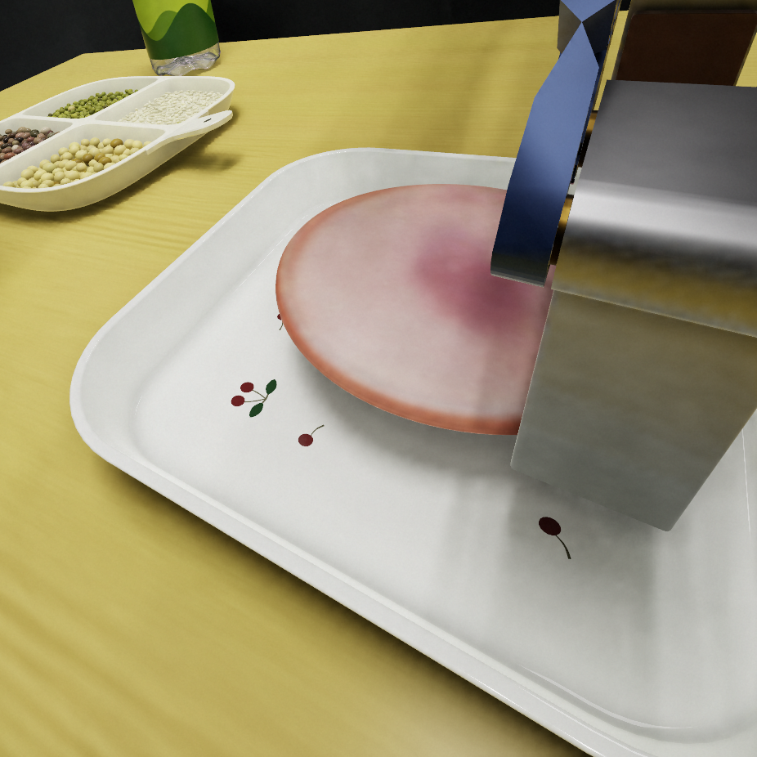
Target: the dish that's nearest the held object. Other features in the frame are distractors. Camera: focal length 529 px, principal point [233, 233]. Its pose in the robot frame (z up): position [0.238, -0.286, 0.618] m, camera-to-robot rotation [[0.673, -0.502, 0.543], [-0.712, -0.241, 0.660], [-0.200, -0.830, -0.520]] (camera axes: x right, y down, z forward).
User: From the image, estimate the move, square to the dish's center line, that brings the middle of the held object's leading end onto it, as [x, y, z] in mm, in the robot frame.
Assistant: [-0.5, 6.0, 0.0]

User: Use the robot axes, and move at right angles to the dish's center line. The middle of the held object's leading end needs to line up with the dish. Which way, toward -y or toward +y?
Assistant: +y

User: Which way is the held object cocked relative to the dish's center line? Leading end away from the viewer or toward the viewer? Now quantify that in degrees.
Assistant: away, 1°

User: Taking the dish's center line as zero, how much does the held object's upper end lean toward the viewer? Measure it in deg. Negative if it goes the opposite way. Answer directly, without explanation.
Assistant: 1

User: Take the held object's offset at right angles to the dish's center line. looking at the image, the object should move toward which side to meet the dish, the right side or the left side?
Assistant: the left side

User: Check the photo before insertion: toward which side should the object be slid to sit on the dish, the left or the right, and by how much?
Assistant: The left, 5.6 mm

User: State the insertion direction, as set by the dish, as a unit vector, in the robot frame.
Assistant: [0.00, 0.00, -1.00]

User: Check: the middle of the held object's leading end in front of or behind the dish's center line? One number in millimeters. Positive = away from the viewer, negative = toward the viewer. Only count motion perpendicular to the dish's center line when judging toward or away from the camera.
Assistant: -2.1

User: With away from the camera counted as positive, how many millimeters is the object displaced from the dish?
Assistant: -2.1 mm

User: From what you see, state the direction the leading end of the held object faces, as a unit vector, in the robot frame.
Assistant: [-0.02, 0.08, -1.00]

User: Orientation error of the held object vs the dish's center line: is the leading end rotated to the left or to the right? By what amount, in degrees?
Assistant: left, 4°

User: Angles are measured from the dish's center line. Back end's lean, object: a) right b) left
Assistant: a

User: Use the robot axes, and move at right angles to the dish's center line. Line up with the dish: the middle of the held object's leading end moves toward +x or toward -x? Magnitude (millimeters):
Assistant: -x, 0.5 mm
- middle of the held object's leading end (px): [452, 283]
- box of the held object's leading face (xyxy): [276, 194, 672, 438]
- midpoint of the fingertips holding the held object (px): [598, 356]
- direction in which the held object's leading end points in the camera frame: [0.13, 0.82, 0.56]
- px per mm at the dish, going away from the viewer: 2.5
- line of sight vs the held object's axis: 51°
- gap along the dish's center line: 3.4 mm
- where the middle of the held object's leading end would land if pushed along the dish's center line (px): [452, 293]
